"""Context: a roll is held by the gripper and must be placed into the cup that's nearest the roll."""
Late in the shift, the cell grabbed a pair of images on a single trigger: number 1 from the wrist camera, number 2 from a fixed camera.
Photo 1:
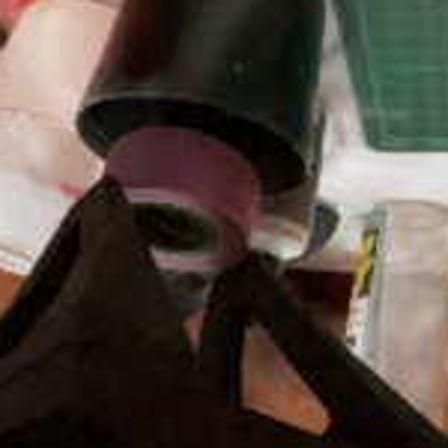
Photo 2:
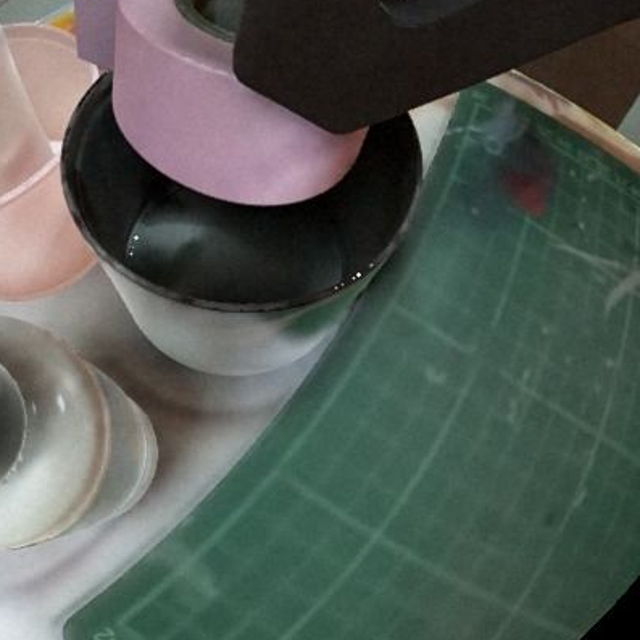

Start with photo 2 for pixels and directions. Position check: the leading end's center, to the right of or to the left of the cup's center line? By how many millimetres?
0 mm

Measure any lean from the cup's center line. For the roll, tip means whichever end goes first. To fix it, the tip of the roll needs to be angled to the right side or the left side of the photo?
It needs to be angled to the right side.

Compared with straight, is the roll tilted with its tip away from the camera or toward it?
It's tilted with its tip toward the camera.

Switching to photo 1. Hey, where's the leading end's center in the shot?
(184, 175)

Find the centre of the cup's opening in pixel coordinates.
(189, 154)

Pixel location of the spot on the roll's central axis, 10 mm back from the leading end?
(175, 206)

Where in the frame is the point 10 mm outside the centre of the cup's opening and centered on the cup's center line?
(181, 188)

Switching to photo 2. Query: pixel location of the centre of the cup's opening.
(242, 130)

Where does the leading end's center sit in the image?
(241, 105)

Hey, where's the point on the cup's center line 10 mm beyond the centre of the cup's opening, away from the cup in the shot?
(243, 87)

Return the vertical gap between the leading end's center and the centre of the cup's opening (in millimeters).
6 mm

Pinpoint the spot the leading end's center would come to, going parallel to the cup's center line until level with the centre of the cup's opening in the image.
(241, 130)

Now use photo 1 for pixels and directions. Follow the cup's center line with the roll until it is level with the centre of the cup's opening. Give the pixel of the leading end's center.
(189, 155)
